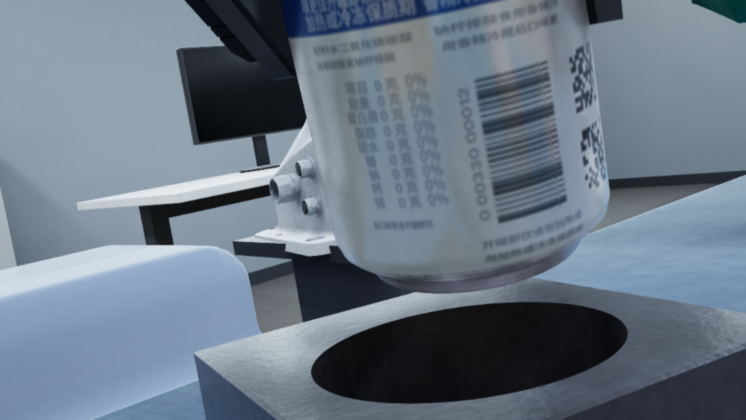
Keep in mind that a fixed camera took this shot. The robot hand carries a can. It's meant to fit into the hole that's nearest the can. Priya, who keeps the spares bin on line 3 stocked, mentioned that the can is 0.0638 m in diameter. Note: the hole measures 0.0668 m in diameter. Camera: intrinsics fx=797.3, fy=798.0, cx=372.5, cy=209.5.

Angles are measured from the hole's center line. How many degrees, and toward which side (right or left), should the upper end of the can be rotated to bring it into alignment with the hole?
2° to the right
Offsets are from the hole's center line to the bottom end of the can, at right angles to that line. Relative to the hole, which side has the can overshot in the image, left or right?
Right
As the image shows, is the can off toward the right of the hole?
Yes
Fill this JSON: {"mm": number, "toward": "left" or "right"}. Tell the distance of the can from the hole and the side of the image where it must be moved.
{"mm": 5.5, "toward": "left"}
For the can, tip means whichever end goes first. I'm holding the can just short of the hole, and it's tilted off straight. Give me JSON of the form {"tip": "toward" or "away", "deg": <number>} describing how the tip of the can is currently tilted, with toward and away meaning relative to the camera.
{"tip": "away", "deg": 11}
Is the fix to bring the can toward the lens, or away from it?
Toward the lens, 21.0 mm.
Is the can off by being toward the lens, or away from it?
Away from the lens, 21.0 mm.
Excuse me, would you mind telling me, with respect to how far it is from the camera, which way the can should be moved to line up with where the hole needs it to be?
Nearer the camera
